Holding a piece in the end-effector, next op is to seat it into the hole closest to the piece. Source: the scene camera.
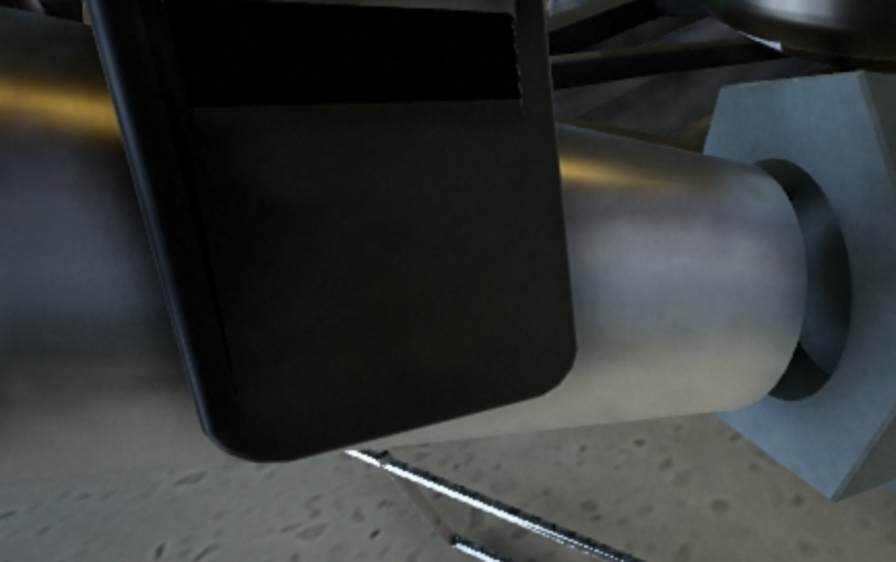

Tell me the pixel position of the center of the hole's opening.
[771, 281]
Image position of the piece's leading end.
[726, 286]
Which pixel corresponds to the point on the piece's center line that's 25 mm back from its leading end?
[520, 276]
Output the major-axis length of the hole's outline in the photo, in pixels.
243
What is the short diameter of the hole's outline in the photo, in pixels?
136
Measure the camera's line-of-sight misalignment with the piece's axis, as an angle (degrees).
55
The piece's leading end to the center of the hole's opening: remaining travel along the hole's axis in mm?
6.7 mm
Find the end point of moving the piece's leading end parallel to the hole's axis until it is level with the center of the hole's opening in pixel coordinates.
[770, 281]
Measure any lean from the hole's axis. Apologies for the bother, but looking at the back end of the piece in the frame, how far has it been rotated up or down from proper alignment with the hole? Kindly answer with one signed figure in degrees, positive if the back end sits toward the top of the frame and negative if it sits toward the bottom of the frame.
+7°
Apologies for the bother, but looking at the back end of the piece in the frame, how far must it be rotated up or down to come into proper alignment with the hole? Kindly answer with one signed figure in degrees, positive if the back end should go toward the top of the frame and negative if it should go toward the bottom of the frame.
-7°
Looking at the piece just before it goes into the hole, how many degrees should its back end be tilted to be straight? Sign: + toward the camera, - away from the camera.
-5°
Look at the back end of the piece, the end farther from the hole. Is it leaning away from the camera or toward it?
Toward it
